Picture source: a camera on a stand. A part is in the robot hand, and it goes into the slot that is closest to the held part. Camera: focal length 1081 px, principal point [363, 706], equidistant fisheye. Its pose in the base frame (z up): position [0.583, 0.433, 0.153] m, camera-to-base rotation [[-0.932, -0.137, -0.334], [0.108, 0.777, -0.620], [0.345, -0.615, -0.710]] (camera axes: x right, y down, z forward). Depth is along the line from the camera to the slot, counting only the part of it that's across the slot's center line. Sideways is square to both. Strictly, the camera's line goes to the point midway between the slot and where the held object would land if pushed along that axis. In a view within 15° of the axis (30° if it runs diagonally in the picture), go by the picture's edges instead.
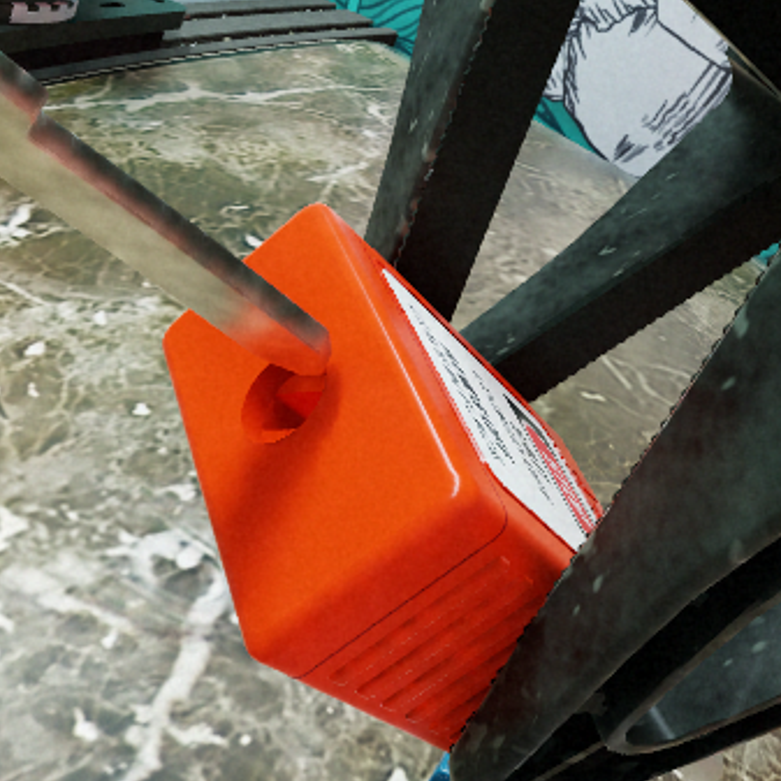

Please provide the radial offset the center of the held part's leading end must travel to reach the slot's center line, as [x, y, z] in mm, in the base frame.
[2.2, -0.6, -3.4]

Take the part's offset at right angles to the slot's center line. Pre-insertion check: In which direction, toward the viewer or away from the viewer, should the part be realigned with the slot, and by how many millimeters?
Away from the viewer, 2.2 mm

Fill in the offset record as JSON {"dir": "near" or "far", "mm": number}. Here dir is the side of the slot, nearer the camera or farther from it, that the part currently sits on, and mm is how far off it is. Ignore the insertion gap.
{"dir": "near", "mm": 2.2}

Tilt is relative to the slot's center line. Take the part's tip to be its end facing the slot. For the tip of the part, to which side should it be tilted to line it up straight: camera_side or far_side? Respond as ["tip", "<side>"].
["tip", "far_side"]

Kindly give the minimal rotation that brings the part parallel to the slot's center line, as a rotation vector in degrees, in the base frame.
[-1, -2, 3]

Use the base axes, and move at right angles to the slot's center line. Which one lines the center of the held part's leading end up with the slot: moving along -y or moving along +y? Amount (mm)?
0.6 mm -y
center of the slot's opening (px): [282, 395]
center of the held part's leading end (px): [317, 363]
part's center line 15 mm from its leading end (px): [169, 251]
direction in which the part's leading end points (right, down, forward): [0.63, 0.32, 0.71]
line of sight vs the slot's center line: 53 deg
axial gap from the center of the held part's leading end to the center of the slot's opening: 1.0 mm
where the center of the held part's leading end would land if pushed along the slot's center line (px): [325, 369]
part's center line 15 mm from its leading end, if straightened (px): [177, 253]
